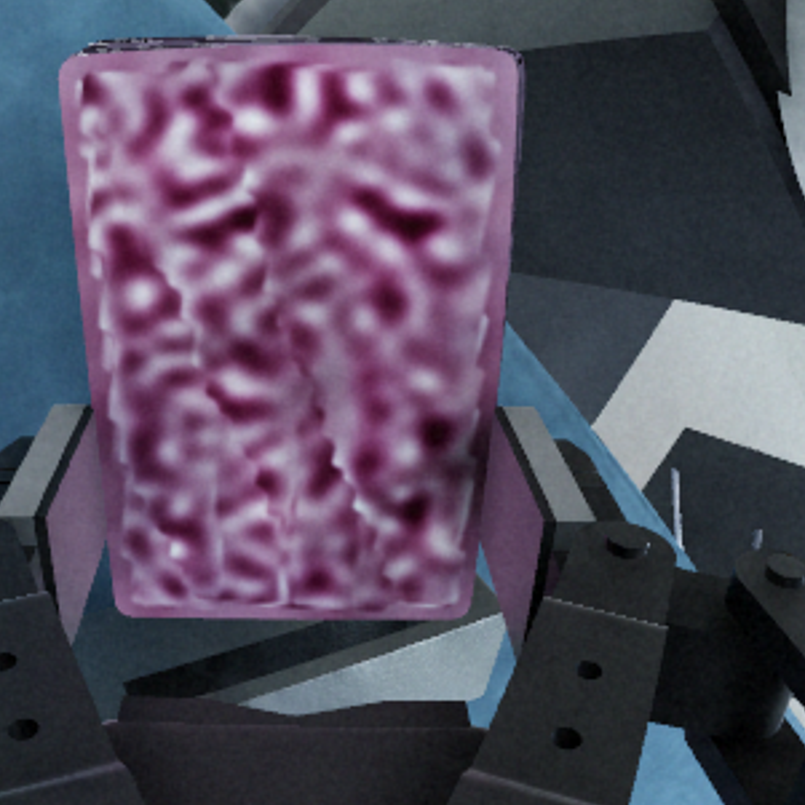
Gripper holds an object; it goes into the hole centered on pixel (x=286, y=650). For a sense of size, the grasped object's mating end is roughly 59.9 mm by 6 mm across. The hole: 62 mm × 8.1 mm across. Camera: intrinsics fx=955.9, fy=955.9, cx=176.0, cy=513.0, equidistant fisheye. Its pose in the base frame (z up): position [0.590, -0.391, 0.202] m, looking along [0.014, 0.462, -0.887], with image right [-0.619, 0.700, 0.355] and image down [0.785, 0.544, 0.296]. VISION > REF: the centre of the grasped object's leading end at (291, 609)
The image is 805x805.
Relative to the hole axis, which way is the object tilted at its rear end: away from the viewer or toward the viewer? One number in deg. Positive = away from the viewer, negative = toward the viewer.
6
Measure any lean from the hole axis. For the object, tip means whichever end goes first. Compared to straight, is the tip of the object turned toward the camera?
Yes
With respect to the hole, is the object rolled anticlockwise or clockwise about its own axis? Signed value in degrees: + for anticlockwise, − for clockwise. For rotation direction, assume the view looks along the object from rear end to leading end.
-28
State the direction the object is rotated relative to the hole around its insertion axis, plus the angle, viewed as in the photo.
clockwise, 28°
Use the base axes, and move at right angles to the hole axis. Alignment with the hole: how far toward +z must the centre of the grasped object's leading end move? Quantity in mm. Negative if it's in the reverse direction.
-4.5
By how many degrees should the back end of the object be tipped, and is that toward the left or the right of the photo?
4°, toward the right.
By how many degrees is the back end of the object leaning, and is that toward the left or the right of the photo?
4°, toward the left.
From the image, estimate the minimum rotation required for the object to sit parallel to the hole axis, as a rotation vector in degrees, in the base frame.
[-6, 5, 0]
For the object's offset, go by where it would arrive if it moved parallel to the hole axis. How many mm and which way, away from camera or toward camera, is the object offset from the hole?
5.5 mm toward the camera.
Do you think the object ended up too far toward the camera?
Yes
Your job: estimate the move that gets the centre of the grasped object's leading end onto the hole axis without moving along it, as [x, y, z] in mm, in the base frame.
[-3.1, 0.6, -4.5]
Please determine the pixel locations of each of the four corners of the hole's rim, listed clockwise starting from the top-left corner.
(119, 683), (414, 592), (436, 618), (135, 715)
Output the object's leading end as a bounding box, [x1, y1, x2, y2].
[118, 596, 460, 622]
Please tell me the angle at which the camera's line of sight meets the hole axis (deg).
43
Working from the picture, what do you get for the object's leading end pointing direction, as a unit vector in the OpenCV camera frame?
[0.05, 0.85, 0.53]
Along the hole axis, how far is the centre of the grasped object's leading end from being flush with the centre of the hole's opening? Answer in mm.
16.0 mm
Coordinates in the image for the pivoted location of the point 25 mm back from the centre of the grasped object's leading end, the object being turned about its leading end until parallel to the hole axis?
(305, 492)
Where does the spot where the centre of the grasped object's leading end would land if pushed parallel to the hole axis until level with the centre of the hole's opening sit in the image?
(284, 672)
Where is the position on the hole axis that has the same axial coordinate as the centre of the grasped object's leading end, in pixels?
(293, 587)
